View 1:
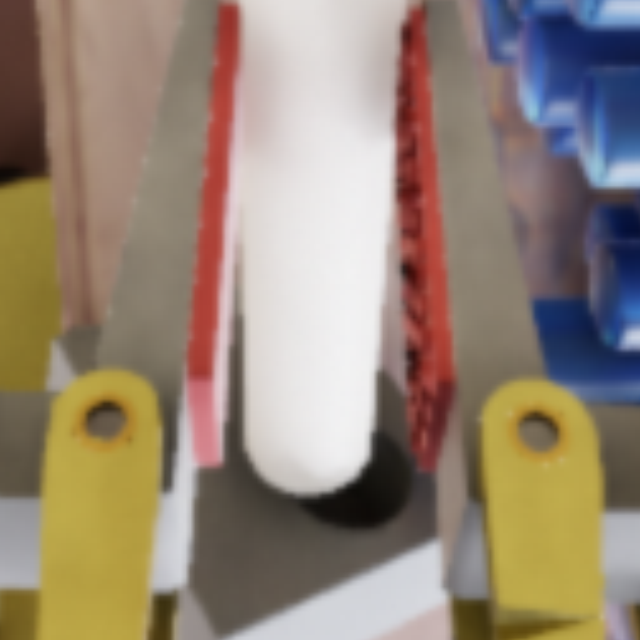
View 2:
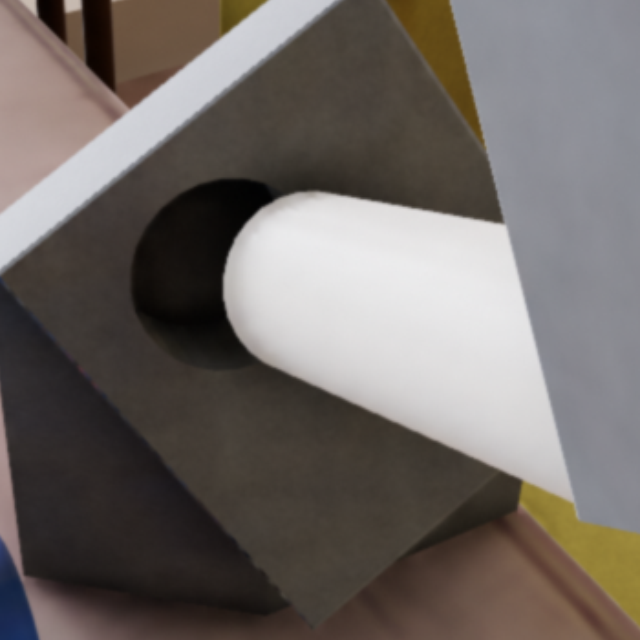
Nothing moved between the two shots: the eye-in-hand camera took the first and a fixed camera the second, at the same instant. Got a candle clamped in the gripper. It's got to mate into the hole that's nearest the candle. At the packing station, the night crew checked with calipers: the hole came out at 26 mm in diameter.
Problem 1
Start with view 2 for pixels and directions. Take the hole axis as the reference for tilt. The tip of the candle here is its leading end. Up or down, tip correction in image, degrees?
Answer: Up 5.8°
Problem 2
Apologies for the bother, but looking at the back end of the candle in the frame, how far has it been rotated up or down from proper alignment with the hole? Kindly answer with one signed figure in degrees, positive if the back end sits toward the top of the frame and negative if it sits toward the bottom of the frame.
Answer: +5.8°
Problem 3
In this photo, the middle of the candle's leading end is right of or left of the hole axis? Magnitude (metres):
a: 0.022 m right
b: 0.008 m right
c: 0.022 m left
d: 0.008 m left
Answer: b
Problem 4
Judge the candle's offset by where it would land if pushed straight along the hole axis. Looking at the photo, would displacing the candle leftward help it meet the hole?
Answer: Yes
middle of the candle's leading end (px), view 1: (308, 440)
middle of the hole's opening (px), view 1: (345, 468)
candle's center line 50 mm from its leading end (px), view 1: (314, 250)
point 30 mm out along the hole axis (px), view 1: (381, 355)
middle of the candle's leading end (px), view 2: (302, 280)
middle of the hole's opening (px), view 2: (229, 276)
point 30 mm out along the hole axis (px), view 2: (296, 346)
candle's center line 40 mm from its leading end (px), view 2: (479, 336)
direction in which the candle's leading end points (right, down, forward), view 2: [-0.47, -0.14, 0.87]
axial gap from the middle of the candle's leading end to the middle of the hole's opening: 0.006 m
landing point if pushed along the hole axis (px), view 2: (290, 269)
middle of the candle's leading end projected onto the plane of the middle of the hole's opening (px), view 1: (302, 460)
